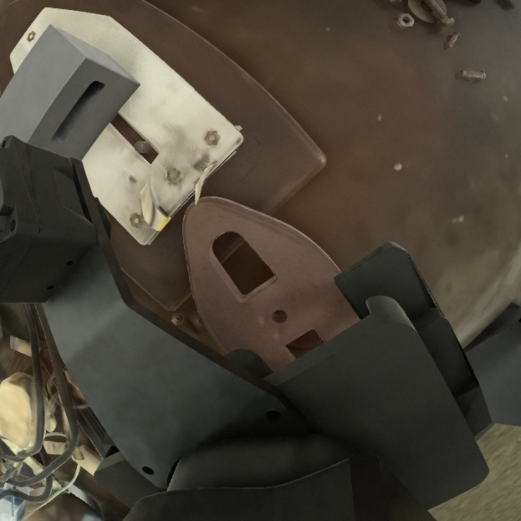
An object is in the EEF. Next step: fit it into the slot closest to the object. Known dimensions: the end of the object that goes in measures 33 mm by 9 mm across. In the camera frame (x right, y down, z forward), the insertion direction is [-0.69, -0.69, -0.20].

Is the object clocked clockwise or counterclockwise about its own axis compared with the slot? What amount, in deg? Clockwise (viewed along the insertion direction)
1° clockwise
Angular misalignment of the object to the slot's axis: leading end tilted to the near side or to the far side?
near side
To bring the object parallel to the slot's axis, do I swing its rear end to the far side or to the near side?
near side
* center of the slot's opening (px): (76, 112)
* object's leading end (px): (193, 201)
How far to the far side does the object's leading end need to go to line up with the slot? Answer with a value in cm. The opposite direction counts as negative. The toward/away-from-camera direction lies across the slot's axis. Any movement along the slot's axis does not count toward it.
-1.87
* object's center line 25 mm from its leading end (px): (225, 244)
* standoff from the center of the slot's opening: 6.69 cm
